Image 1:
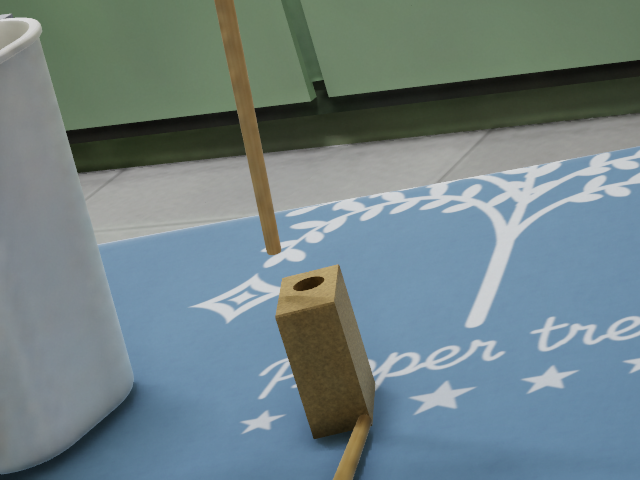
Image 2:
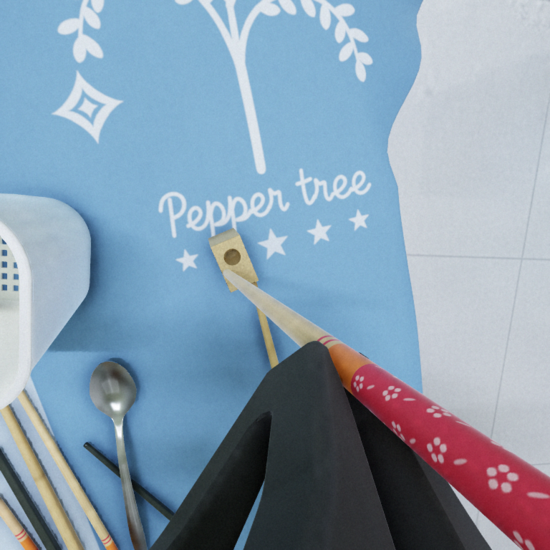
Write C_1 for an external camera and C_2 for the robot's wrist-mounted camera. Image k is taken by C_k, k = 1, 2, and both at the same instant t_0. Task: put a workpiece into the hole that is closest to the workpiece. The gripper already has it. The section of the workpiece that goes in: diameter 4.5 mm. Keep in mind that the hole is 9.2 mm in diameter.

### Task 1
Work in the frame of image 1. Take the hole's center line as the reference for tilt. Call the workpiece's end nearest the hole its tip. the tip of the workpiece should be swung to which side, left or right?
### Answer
right
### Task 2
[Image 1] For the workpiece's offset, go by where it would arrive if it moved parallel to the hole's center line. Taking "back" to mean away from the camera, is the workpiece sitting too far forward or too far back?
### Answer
too far forward
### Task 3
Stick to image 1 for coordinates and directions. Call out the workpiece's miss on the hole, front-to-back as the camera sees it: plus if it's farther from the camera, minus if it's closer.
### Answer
-3.0 mm
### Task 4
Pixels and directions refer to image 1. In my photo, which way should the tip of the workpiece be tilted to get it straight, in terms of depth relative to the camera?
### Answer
Away from the camera
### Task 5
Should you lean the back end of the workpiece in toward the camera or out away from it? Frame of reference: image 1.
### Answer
toward
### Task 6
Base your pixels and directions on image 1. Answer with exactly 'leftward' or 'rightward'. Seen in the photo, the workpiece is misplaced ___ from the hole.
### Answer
leftward
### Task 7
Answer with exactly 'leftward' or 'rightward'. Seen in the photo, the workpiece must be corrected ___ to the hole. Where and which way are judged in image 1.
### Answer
rightward
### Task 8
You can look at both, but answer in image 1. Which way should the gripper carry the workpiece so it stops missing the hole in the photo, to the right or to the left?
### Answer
It should carry it to the right.
